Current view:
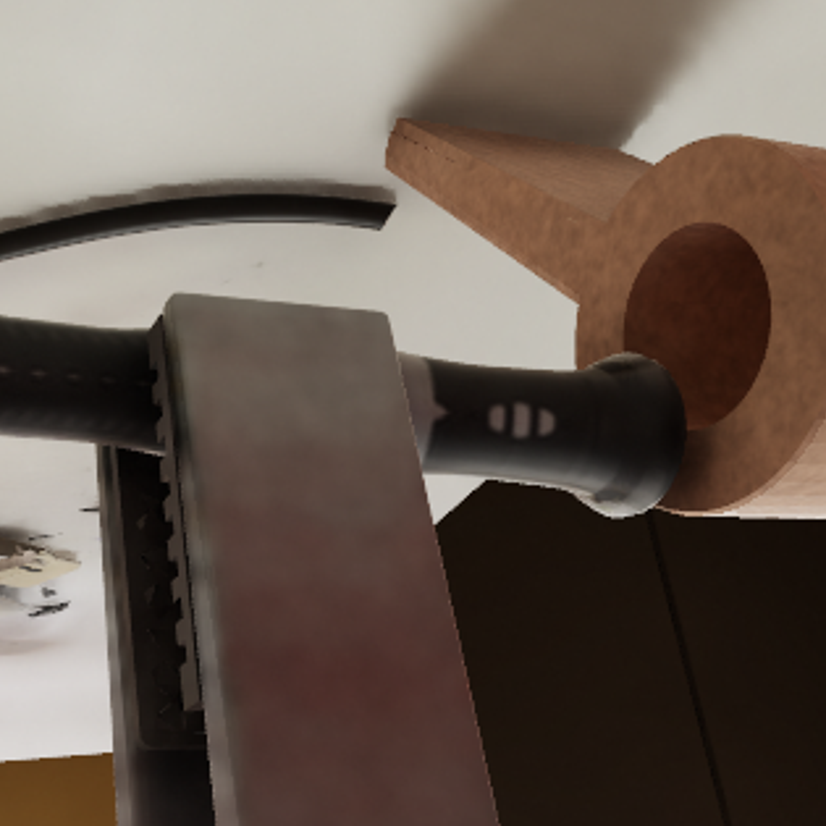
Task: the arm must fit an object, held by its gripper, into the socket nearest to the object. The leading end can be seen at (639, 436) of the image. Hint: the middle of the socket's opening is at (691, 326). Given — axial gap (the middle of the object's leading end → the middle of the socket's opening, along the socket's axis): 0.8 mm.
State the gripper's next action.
Tilt the object's rear end 2 deg down in the image, pivoting on its leading end. Move the object 13 mm up in the image and 6 mm towards the camera. Then guide it straight in.

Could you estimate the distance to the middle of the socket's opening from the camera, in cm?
16.4 cm

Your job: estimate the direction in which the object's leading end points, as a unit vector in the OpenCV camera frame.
[0.93, 0.07, 0.37]

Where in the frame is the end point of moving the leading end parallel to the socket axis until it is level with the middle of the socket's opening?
(644, 436)
